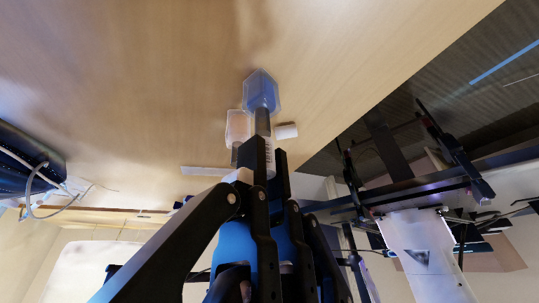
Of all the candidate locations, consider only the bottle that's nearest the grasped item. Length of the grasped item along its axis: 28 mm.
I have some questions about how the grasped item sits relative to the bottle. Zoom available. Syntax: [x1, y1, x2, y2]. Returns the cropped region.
[210, 90, 310, 190]
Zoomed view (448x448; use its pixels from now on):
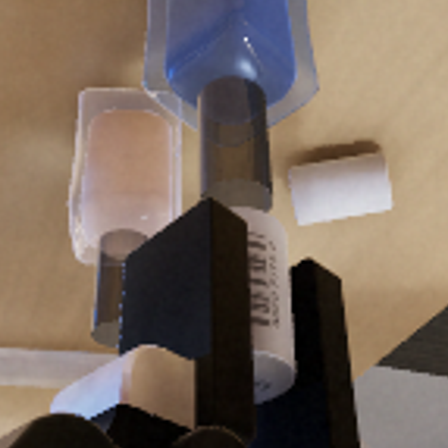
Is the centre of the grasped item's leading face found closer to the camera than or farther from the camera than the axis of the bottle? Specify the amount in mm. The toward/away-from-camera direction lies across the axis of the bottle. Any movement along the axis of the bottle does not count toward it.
0.2 mm farther
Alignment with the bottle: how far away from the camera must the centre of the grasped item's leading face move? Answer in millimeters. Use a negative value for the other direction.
-0.2
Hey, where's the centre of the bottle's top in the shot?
(236, 202)
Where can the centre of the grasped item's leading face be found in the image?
(236, 239)
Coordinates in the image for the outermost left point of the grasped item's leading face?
(186, 241)
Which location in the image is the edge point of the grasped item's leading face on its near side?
(235, 206)
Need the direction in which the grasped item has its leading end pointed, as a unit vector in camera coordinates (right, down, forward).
[-0.05, -0.80, 0.59]
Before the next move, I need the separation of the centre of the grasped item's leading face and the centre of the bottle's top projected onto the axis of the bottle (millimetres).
7.8
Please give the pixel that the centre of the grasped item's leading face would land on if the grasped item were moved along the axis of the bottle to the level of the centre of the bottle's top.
(235, 203)
